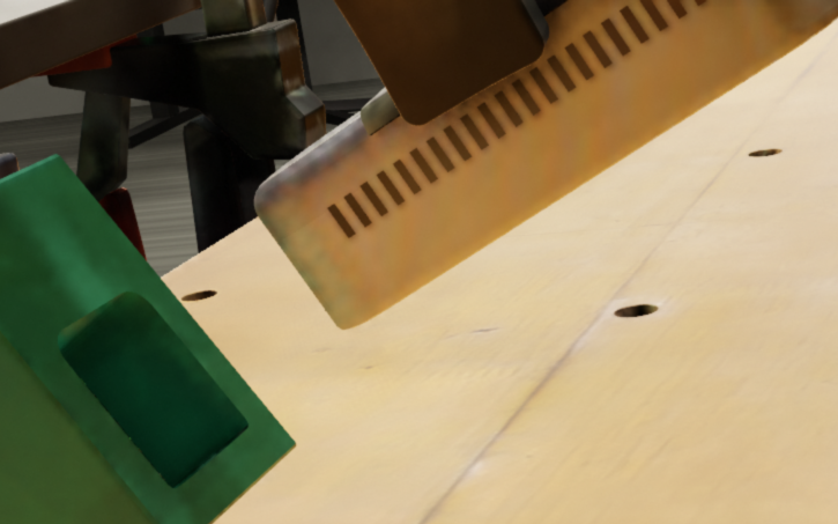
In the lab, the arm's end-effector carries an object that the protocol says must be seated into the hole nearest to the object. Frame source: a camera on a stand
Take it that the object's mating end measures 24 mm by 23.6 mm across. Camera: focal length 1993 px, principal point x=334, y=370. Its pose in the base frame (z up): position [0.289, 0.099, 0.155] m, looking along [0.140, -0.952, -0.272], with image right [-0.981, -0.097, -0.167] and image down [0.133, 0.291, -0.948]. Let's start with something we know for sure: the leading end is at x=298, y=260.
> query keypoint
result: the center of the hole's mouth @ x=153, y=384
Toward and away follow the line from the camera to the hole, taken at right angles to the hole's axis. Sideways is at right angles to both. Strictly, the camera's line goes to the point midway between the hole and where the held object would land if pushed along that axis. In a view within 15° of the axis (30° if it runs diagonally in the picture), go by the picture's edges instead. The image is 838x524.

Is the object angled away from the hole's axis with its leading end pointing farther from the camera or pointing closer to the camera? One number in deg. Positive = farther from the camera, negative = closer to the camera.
-4
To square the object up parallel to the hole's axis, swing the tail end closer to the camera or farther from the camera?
Closer
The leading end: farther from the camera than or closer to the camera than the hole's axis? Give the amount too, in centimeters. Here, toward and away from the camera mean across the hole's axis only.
0.1 cm farther
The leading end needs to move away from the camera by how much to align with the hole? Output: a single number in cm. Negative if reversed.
-0.1
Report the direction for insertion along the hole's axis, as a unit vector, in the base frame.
[0.81, -0.23, -0.54]
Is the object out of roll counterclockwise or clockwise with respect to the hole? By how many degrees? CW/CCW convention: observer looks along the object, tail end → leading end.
5° counterclockwise
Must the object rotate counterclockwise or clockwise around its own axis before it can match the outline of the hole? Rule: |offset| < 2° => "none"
Clockwise
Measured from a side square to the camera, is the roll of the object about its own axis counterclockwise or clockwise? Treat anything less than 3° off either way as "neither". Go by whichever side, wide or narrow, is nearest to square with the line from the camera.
Counterclockwise
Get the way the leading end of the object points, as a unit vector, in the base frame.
[0.88, -0.17, -0.44]
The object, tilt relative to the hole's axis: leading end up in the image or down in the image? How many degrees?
6° up
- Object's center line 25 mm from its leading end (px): x=434, y=169
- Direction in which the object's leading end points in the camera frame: [-0.77, 0.49, 0.41]
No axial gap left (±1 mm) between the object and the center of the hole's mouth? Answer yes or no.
No
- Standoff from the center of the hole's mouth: 3.2 cm
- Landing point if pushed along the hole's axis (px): x=155, y=382
